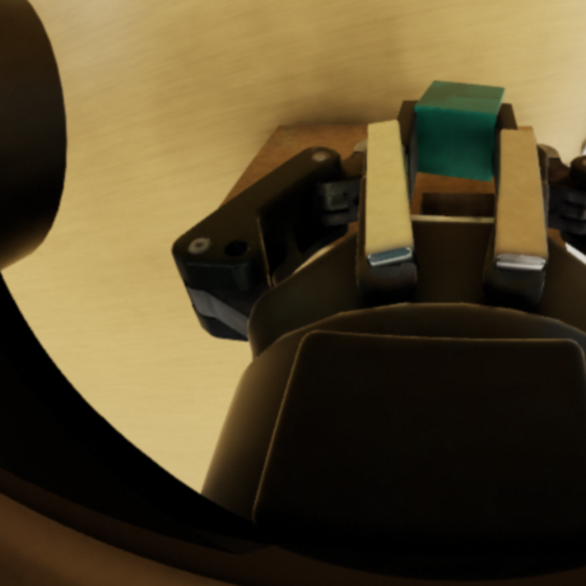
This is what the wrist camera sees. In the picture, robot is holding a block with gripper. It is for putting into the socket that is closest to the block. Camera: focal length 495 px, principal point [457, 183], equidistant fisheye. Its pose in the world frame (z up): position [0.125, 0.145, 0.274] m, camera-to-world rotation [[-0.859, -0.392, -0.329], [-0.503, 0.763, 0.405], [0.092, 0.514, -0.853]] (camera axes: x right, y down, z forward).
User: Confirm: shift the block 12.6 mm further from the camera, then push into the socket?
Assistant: Not yet. That move goes the wrong way. Turn the block 11.6° anticlockwise, as seen from its rear end. Shift the block 12.6 mm nearer to the camera. Then guide it straight in.
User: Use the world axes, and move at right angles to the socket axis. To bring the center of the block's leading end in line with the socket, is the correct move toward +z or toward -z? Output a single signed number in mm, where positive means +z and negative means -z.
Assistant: 12.5
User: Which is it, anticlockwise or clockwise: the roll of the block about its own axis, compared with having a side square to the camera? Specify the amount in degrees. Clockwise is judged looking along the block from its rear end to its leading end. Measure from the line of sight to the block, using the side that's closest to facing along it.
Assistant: 11.0° clockwise
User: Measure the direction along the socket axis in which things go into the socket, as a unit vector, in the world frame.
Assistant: [-0.50, 0.87, 0.00]
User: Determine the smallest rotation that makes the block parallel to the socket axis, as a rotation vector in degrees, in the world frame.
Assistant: [1, 1, 1]
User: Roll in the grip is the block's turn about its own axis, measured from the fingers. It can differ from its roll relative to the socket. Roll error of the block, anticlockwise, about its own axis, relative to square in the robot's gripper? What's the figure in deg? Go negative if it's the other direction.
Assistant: -11.2
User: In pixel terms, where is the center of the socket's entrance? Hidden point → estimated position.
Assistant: [458, 212]
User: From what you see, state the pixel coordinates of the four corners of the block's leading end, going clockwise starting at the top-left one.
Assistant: [433, 140], [501, 148], [491, 182], [414, 172]
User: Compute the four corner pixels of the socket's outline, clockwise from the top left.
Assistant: [422, 192], [494, 193], [498, 234], [416, 233]
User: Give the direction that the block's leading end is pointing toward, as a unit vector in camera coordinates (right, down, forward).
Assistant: [-0.02, 0.84, 0.53]
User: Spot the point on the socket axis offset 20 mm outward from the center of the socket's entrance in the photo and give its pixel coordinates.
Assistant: [458, 167]
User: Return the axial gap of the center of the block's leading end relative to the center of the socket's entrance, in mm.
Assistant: 16.4
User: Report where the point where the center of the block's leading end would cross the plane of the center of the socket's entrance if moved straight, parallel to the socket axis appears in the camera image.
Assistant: [459, 195]
